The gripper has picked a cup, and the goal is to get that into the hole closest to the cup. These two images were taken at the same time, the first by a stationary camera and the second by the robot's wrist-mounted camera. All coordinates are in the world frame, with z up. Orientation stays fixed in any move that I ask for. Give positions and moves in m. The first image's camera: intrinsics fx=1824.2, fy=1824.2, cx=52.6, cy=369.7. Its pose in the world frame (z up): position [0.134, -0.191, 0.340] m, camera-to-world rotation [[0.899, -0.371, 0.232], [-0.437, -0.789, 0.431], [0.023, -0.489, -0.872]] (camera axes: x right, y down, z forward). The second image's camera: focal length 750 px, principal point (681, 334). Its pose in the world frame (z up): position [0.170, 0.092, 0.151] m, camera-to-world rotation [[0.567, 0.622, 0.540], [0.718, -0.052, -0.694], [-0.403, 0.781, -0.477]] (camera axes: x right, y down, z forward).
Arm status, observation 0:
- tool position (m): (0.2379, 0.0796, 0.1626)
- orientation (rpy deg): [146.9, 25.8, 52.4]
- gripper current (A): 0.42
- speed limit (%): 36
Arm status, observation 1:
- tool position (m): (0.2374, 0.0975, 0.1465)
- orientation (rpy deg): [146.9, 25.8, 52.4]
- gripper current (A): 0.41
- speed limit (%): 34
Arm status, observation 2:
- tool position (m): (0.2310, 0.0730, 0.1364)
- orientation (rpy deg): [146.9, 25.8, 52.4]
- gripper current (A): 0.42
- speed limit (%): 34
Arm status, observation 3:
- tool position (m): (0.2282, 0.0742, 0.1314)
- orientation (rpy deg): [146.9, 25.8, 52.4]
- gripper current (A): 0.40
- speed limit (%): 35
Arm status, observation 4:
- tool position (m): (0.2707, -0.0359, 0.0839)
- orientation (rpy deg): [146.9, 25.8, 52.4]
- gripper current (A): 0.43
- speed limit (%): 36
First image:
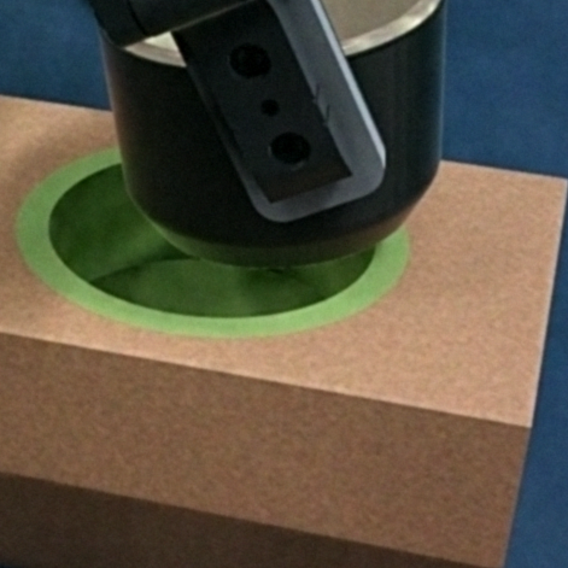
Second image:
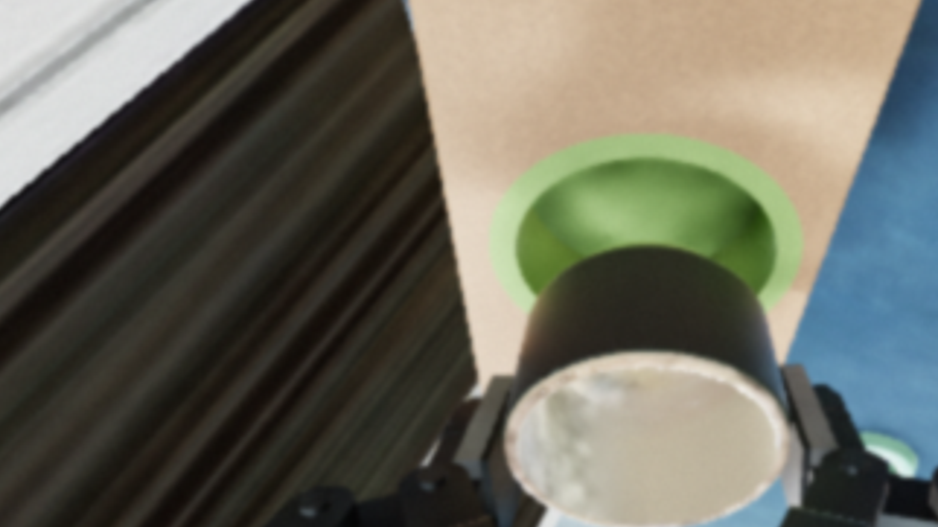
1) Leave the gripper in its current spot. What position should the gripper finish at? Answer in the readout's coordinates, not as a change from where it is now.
(0.2707, -0.0359, 0.0839)

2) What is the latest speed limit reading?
36%

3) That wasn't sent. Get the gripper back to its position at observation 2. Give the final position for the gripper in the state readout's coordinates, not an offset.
(0.2310, 0.0730, 0.1364)
